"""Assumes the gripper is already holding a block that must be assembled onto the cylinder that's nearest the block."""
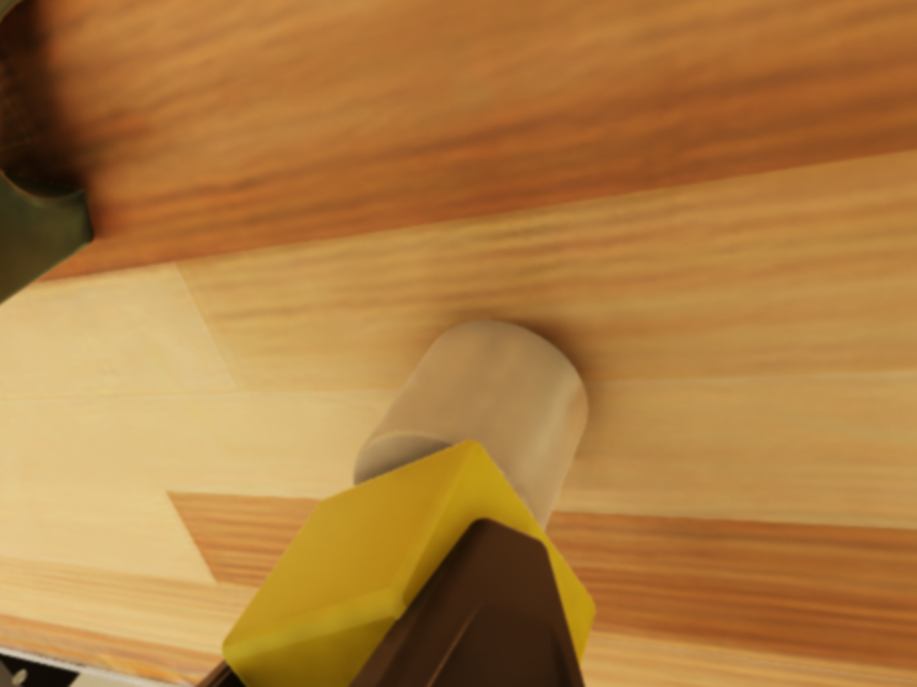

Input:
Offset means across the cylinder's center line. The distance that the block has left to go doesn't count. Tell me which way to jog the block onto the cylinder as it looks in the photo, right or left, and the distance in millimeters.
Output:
Left, 4.0 millimeters
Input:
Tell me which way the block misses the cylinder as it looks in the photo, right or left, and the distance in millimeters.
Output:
Right, 4.0 millimeters
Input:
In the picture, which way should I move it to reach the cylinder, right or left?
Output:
left
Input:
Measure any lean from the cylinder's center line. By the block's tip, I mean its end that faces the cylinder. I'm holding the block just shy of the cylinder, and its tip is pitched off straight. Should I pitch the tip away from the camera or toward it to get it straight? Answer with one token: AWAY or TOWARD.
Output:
TOWARD
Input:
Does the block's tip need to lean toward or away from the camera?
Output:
It needs to lean toward the camera.
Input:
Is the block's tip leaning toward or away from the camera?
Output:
It's leaning away from the camera.
